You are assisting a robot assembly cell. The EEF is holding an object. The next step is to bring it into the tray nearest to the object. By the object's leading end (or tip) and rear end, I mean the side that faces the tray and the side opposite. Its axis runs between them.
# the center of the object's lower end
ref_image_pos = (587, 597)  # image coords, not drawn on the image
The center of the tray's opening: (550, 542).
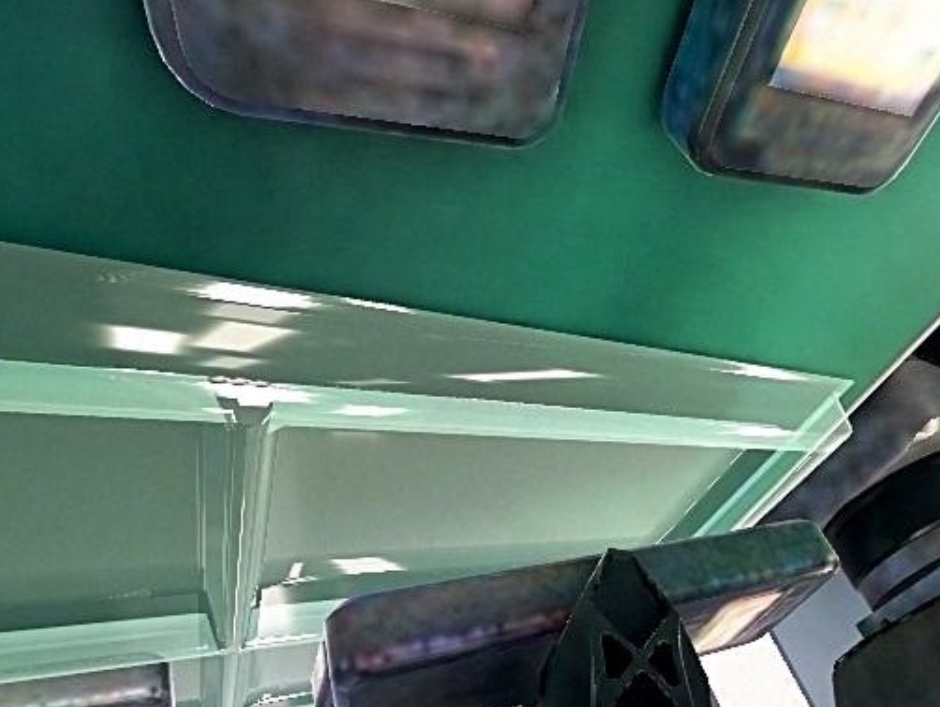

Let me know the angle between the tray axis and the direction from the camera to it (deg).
62°

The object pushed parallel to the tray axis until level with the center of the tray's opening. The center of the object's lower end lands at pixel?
(553, 512)

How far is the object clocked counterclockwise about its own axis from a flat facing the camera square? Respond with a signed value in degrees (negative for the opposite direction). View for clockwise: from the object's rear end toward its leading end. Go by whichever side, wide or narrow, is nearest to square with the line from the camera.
-25

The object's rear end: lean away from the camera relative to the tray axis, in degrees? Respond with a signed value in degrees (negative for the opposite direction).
-1

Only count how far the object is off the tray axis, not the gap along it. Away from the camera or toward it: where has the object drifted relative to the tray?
Toward it

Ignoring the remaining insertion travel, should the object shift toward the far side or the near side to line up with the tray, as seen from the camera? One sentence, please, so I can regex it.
It should shift toward the far side.

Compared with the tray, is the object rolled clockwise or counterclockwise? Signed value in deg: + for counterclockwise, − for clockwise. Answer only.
11

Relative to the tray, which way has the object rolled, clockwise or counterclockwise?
counterclockwise
